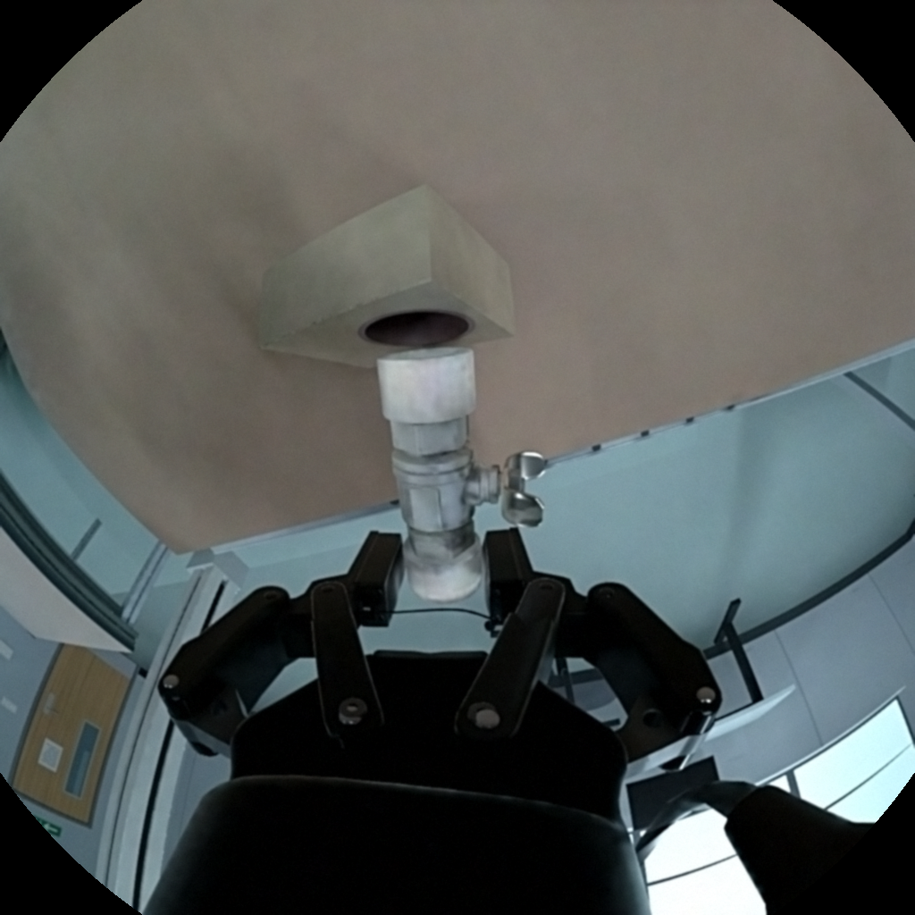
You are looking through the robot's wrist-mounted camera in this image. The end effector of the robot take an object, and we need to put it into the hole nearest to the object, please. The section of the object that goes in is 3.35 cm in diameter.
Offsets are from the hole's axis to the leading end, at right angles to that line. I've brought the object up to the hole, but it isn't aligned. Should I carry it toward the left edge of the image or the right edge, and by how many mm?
The left edge, 2 mm
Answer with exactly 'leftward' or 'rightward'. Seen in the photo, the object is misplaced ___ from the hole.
rightward
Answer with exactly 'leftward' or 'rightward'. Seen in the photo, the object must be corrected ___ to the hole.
leftward
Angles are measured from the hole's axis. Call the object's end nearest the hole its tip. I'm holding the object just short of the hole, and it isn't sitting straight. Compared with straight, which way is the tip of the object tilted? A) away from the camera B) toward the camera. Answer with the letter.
B
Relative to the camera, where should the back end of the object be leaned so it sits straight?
Toward the camera
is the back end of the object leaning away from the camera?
yes
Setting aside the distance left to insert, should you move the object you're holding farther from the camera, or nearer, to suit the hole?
Nearer
